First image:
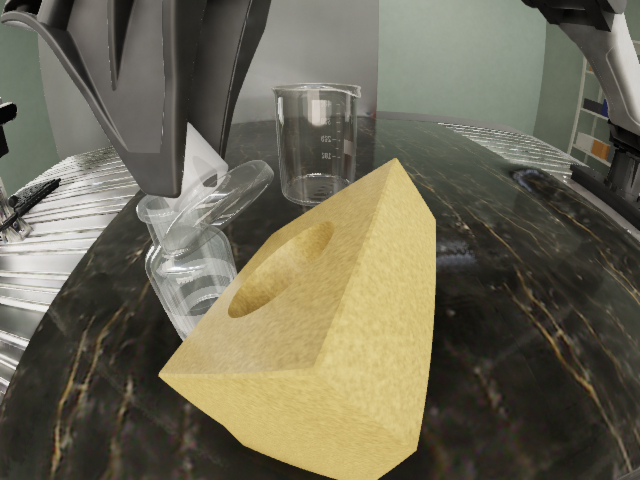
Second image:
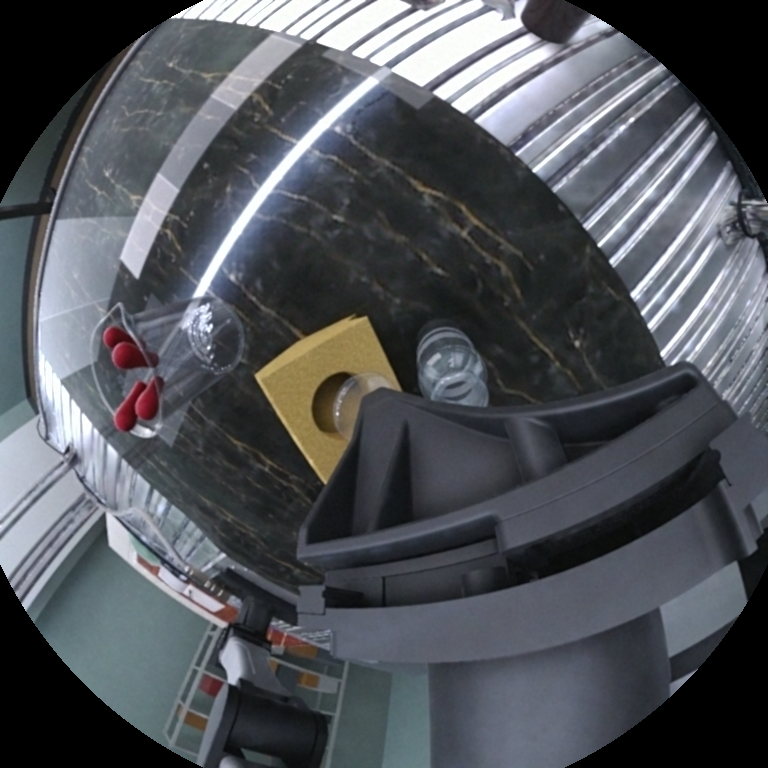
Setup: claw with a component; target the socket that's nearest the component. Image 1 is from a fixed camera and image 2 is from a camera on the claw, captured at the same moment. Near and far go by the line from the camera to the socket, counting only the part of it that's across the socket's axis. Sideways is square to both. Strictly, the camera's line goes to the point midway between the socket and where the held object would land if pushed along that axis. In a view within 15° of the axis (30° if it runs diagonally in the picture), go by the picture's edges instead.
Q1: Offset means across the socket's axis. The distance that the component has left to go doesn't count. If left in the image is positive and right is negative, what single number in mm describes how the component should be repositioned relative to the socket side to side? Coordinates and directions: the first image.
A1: -2.5 mm
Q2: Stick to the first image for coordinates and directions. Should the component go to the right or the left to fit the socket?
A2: It should go to the right.
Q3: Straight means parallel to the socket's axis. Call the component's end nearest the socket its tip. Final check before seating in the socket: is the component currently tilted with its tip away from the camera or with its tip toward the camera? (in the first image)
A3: It is tilted with its tip 6° toward the camera.
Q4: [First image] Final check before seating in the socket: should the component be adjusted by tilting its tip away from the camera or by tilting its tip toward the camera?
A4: It should be adjusted by tilting its tip 6° away from the camera.
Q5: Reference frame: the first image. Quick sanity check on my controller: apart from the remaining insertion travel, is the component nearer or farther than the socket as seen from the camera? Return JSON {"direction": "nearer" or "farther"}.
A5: {"direction": "farther"}
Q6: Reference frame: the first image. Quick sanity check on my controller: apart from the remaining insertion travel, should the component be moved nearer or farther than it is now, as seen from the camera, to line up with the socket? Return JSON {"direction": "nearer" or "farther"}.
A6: {"direction": "nearer"}
